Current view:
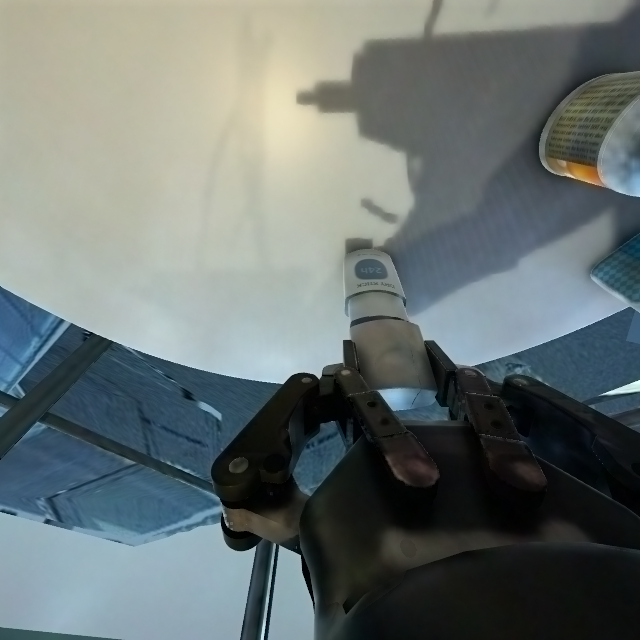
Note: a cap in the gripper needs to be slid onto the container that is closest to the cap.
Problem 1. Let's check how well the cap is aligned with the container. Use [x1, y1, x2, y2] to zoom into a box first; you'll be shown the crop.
[320, 290, 470, 440]
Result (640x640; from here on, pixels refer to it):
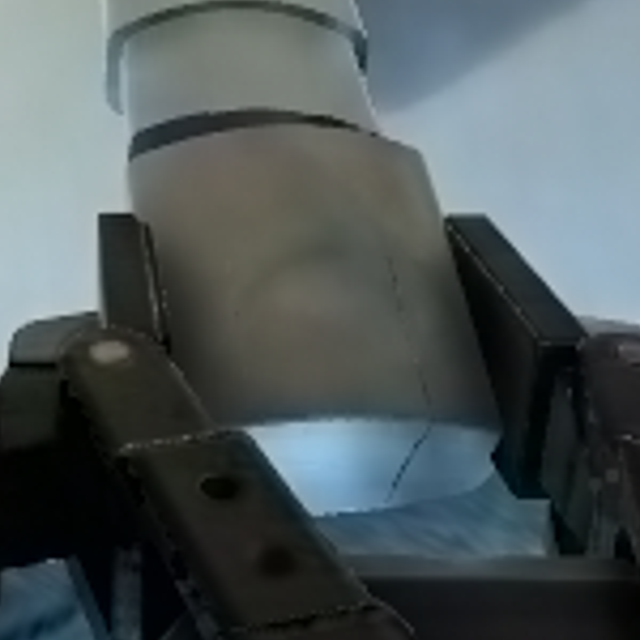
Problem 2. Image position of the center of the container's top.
[253, 173]
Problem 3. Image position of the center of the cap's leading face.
[268, 188]
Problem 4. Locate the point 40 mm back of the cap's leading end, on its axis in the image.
[312, 430]
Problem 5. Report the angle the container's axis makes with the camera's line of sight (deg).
41.0°
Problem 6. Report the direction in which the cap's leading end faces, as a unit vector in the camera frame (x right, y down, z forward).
[0.01, -0.75, 0.66]
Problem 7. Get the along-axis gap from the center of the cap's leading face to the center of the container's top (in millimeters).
4.1 mm
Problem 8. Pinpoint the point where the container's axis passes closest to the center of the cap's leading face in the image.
[256, 190]
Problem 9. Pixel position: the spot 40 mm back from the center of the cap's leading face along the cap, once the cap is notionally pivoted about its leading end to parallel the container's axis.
[310, 397]
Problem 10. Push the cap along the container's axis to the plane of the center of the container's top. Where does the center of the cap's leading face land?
[265, 171]
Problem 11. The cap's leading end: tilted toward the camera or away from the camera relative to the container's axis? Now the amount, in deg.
Toward, 11.1°
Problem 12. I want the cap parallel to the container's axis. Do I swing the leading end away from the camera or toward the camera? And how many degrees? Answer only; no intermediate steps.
Away, 11.1°
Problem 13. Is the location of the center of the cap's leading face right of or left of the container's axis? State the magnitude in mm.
Right, 1.8 mm
